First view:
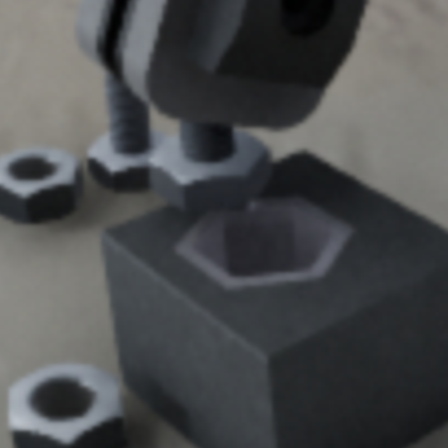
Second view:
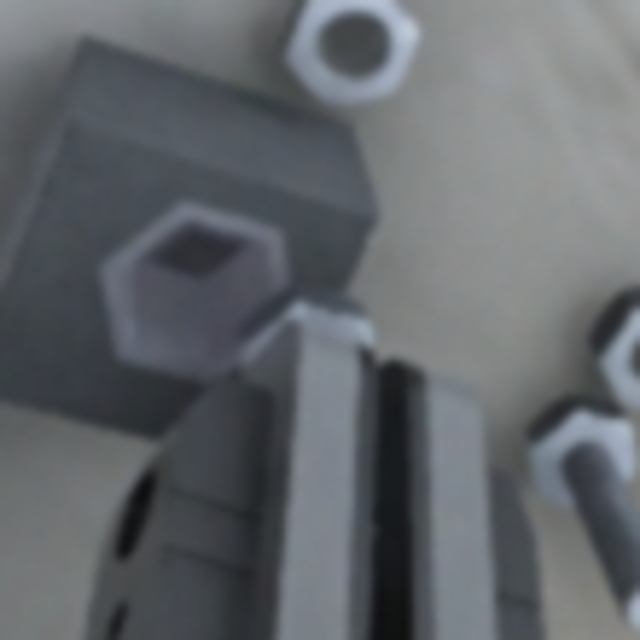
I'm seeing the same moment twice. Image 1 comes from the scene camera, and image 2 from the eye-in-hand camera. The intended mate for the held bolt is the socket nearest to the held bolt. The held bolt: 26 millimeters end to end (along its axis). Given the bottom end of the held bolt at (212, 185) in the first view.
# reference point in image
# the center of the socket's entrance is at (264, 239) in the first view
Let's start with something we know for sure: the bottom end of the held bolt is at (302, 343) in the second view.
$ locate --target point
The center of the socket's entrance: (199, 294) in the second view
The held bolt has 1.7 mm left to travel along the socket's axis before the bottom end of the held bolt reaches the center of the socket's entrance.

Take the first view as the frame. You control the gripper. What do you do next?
Move the held bolt 5.1 mm to the right and 9.0 mm toward the viewer. Then slide it straight in.
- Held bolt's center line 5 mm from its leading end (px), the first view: (208, 144)
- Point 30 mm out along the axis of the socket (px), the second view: (214, 518)
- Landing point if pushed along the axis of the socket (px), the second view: (300, 332)
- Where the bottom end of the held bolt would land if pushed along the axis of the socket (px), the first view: (213, 199)
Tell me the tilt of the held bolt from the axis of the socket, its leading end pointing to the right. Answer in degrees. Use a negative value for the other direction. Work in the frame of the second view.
-1
